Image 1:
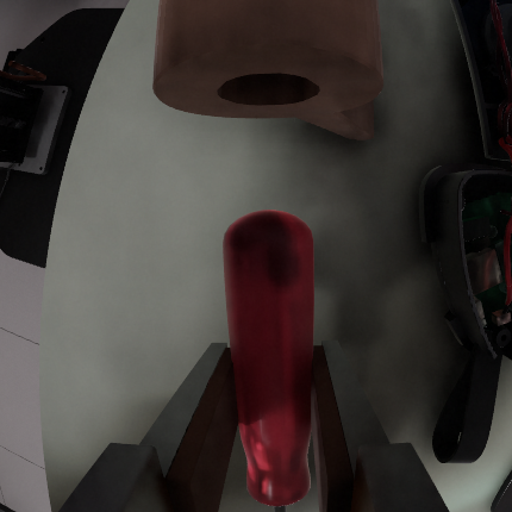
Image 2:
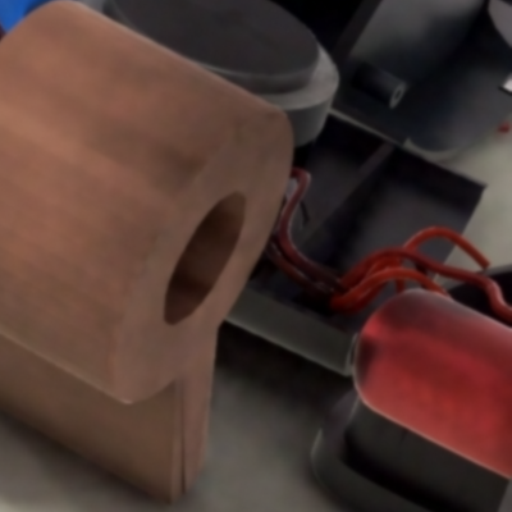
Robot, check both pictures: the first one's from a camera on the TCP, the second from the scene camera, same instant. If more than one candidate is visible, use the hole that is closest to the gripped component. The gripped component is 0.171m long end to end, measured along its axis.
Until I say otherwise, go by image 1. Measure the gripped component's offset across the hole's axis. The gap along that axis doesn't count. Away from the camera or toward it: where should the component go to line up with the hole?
Away from it
